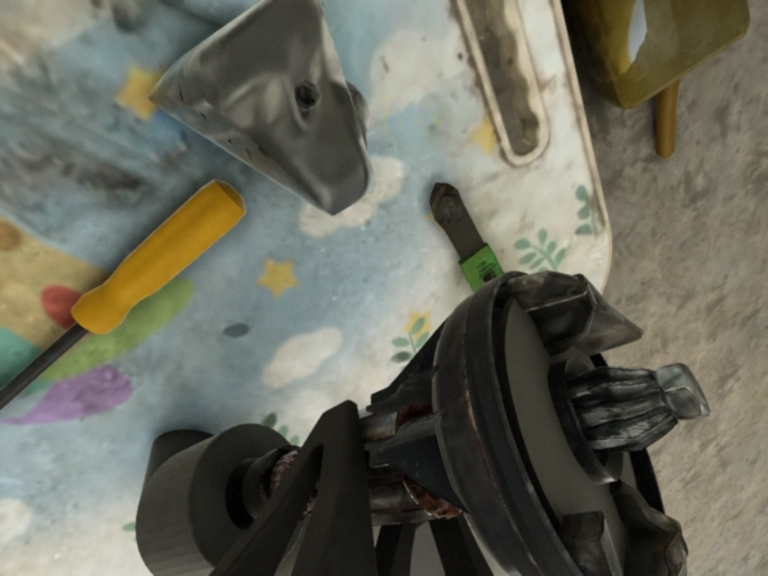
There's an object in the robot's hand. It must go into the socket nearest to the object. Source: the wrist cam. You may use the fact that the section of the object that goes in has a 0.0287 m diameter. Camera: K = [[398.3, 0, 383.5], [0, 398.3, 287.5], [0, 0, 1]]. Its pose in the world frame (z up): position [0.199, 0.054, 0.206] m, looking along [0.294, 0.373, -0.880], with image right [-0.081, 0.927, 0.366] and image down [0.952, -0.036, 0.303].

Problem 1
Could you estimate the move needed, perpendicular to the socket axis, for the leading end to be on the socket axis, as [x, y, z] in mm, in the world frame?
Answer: [0.2, 0.0, 0.2]
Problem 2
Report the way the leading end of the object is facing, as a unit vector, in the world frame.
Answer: [0.63, -0.43, -0.65]
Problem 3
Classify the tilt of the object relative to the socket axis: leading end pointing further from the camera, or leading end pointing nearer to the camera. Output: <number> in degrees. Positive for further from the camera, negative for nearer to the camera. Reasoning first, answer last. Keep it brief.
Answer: If it were straight, the object would be seen about 38° from end-on
It's seen about 30° from end-on
Its back end leans 38 - 30 = 8° nearer to the camera, so its leading end points further from the camera
Final answer: +8
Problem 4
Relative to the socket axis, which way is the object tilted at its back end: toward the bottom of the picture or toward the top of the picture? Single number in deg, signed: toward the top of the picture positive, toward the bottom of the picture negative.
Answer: -3
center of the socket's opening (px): [255, 493]
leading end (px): [270, 487]
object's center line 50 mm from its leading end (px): [342, 470]
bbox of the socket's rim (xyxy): [225, 457, 282, 532]
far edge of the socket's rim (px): [281, 484]
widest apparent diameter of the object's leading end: 69 px
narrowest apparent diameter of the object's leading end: 55 px
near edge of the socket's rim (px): [225, 503]
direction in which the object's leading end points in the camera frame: [-0.69, 0.42, 0.60]
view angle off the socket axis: 37 deg
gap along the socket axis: 10.1 mm
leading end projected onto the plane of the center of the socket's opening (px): [255, 492]
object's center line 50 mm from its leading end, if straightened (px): [355, 459]
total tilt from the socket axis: 9 deg
